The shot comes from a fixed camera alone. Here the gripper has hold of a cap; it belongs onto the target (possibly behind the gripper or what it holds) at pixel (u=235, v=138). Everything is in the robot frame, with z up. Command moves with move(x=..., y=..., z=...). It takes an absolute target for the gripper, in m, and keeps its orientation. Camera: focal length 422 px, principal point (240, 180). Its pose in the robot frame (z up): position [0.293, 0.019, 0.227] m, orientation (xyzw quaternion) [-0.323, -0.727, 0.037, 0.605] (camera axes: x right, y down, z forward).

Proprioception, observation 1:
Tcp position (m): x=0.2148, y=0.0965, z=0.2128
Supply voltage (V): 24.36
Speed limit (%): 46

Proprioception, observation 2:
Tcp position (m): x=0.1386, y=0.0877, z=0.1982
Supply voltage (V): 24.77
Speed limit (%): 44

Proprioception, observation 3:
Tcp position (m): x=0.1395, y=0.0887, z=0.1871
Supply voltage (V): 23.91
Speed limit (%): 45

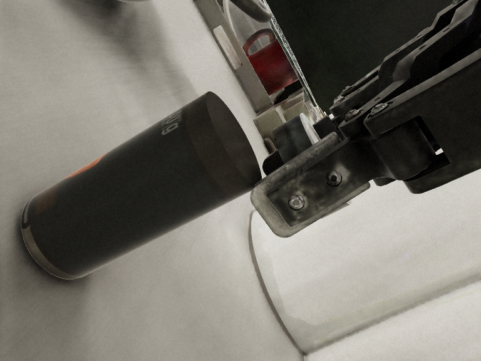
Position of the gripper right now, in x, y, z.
x=0.1395, y=0.0887, z=0.1871
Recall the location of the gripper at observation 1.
x=0.2148, y=0.0965, z=0.2128
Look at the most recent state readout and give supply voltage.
23.91 V
